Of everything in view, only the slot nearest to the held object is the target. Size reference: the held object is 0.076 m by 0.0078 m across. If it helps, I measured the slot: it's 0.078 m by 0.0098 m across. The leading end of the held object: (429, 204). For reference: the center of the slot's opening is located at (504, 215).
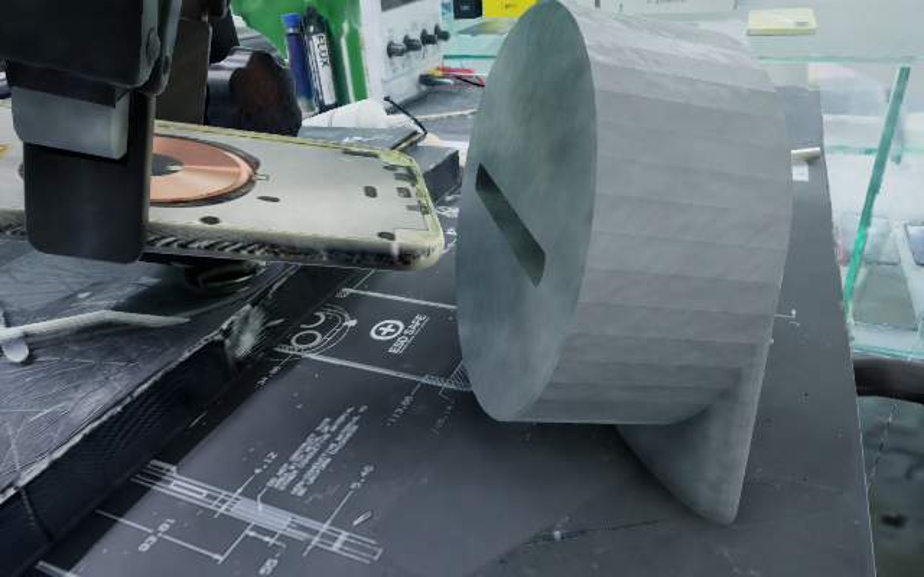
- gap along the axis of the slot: 22.4 mm
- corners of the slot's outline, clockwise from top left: (479, 161), (547, 256), (538, 292), (474, 188)

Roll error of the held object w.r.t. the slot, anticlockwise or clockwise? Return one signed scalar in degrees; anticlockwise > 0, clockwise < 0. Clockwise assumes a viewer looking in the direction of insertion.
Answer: -2
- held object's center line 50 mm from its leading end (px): (249, 185)

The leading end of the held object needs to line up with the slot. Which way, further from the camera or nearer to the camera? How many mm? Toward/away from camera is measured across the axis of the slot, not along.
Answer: nearer, 1.5 mm
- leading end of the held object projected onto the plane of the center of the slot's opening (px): (502, 212)
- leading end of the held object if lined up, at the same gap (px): (430, 208)
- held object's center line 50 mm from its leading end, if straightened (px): (249, 185)
